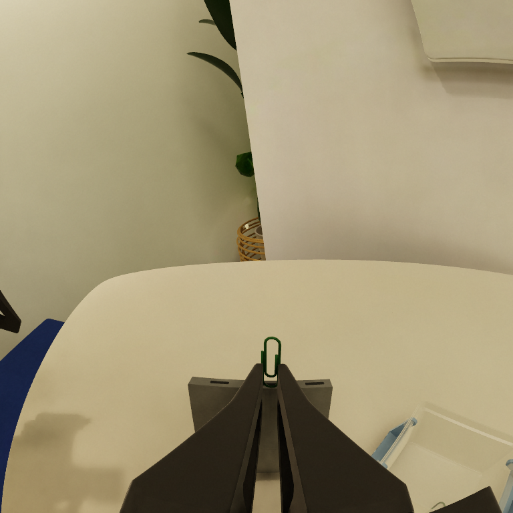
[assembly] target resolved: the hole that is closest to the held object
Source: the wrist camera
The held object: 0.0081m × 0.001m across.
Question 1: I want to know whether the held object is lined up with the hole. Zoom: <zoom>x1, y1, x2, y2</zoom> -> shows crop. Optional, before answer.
<zoom>220, 310, 320, 410</zoom>
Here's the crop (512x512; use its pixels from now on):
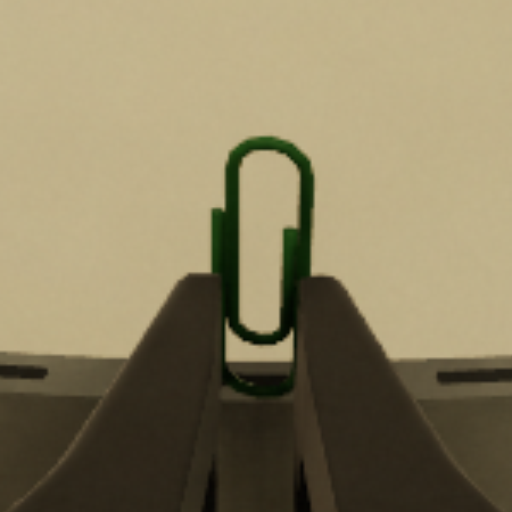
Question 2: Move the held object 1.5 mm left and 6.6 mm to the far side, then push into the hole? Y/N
No. Swing the held object's rear end 15° to the far side, pivoting on its leading end. Twist it 11° counterclockwise, as seen from its rear end. Then make that move, and push it straight in.
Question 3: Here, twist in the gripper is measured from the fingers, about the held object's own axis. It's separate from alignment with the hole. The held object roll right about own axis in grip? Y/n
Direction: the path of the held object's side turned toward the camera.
No
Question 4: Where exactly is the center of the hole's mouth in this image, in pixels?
(241, 380)
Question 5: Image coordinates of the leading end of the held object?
(258, 396)
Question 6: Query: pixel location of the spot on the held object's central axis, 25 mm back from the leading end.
(261, 179)
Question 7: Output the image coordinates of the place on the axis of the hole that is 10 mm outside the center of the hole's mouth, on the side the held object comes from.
(241, 288)
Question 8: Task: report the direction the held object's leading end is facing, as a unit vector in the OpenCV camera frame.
[0.02, 0.94, 0.33]
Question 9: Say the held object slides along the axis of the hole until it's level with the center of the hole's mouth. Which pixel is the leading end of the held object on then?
(257, 419)
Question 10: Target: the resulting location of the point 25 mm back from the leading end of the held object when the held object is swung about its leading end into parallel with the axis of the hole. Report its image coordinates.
(260, 138)
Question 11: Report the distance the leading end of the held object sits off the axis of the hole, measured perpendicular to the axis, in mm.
6.8 mm
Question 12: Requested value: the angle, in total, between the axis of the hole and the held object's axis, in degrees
15°
